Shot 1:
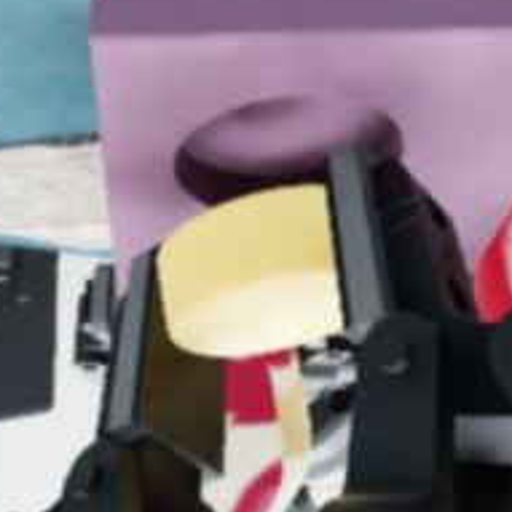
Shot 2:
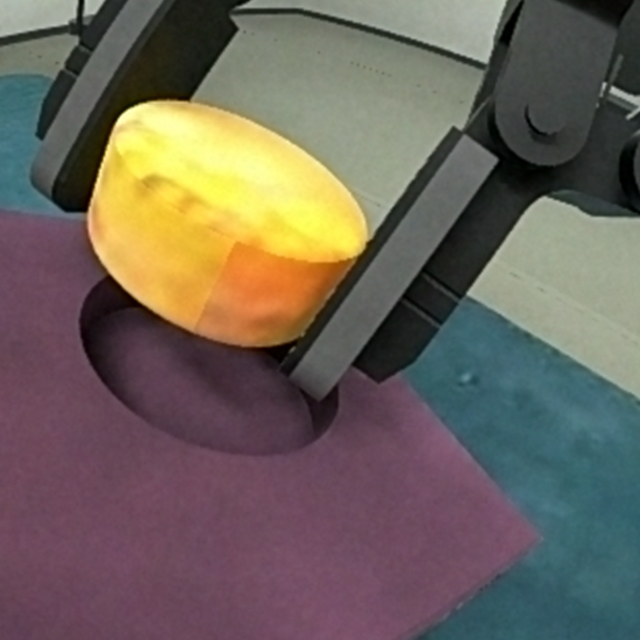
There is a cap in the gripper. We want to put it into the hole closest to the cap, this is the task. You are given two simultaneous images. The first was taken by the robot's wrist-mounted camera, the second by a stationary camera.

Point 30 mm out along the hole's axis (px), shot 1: (310, 315)
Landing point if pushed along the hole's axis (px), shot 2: (183, 317)
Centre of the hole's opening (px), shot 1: (288, 161)
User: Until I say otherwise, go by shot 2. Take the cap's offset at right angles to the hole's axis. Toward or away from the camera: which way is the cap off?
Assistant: Away from the camera
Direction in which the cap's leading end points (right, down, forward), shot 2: [-0.51, 0.71, 0.49]
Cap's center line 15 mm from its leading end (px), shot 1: (280, 310)
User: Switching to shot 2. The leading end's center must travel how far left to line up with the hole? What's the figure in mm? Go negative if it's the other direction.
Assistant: -6
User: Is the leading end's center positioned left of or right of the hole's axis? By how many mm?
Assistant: Left, 6 mm
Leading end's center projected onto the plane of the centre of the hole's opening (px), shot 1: (254, 172)
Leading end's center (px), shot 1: (260, 230)
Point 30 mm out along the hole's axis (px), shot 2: (296, 175)
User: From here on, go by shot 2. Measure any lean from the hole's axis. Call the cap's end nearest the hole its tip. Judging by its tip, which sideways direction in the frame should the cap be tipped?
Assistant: Right
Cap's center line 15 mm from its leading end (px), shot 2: (250, 172)
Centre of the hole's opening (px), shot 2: (216, 344)
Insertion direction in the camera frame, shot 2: [-0.47, 0.80, 0.38]
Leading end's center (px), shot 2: (209, 254)
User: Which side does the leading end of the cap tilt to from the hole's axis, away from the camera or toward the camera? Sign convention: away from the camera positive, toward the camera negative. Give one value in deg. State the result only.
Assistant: 8.1
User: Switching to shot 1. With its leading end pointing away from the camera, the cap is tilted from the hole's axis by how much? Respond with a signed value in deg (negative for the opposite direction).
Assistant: -3.9
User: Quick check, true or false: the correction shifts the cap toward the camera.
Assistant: True
